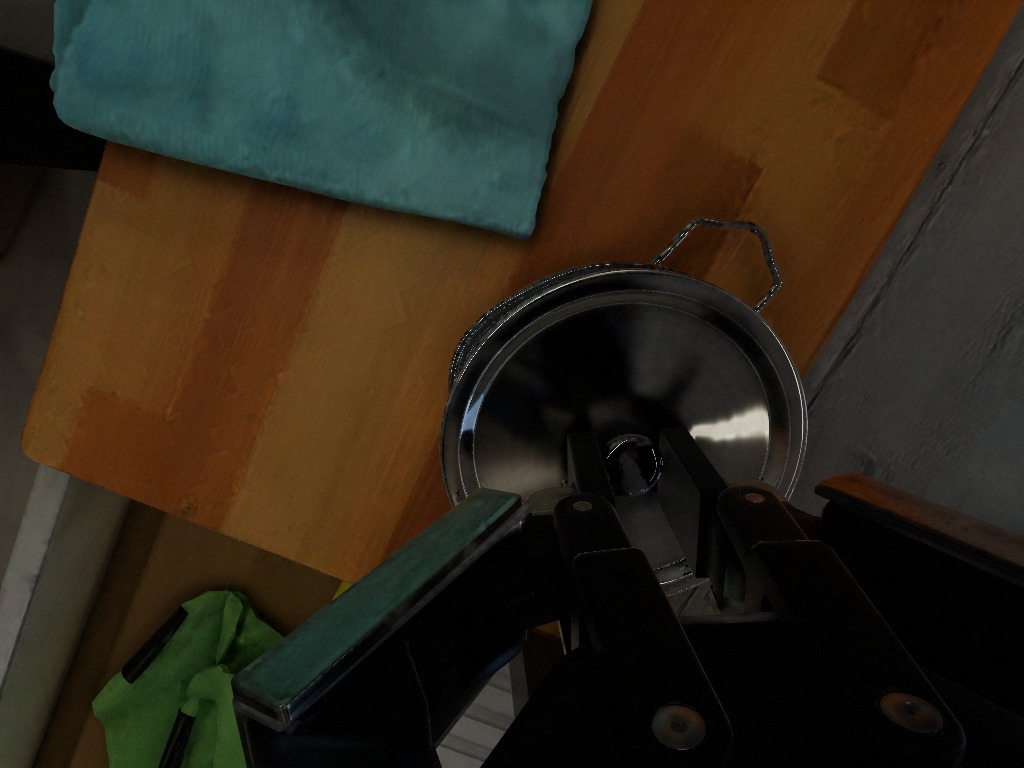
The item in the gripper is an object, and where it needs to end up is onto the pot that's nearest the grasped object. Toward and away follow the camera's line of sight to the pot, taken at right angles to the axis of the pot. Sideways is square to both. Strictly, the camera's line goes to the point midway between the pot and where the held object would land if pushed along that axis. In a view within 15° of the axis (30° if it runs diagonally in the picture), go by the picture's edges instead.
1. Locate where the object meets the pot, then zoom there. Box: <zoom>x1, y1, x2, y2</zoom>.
<zoom>330, 90, 940, 700</zoom>
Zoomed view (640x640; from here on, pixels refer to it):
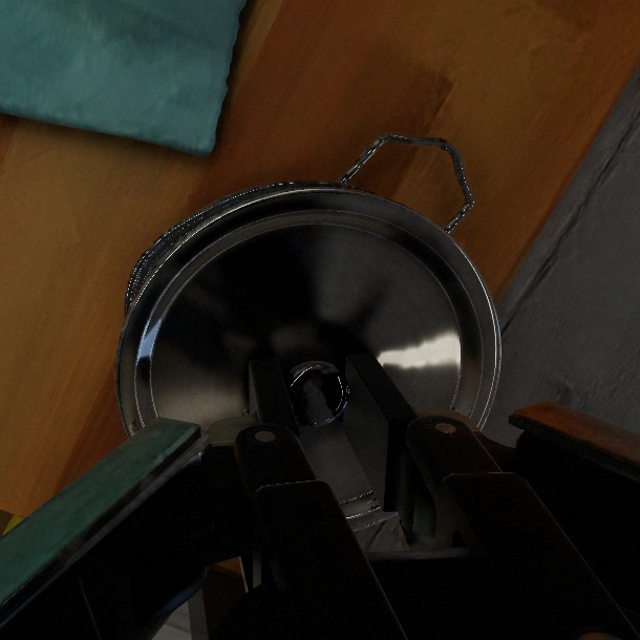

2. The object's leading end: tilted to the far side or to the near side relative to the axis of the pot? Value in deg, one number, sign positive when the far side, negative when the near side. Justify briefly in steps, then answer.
If it were straight, the object would be seen about 24° from end-on
It's seen about 28° from end-on
Its tail end leans 28 - 24 = 4° to the far side, so its leading end points to the near side
Answer: -4

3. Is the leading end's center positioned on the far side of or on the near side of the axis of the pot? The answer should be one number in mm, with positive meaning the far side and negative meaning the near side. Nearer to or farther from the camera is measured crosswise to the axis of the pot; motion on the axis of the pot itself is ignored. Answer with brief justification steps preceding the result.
Leading end at [306, 375], pot at [292, 343]
Gap along the axis ≈ 26.9 mm
Pushed straight on, it lands at [289, 342]
Its miss has a component of 2.0 px to the near side
Scale that way ≈ 3.14 px/mm
Offset = 2.0 / 3.14 = 0.6 mm
Answer: -0.6
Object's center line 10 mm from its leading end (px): [313, 393]
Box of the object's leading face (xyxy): [142, 214, 469, 512]
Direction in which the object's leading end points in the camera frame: [-0.03, -0.34, 0.94]
